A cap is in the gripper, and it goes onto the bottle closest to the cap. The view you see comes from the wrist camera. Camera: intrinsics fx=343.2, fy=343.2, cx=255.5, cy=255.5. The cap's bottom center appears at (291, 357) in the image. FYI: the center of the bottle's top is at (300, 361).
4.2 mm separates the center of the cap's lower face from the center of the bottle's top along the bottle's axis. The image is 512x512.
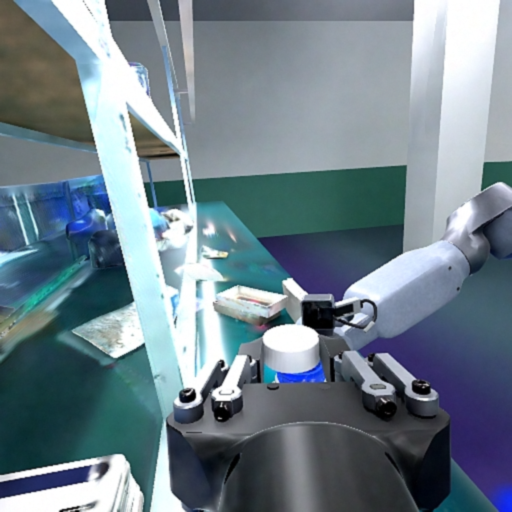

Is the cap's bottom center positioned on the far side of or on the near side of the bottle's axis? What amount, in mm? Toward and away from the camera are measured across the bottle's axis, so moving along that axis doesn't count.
1.8 mm to the near side
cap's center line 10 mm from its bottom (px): (290, 343)
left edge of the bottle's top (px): (277, 361)
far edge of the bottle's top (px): (299, 349)
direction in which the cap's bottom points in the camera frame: [0.06, 0.97, 0.23]
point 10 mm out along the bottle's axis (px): (300, 348)
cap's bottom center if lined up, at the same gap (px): (300, 356)
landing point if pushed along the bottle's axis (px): (291, 363)
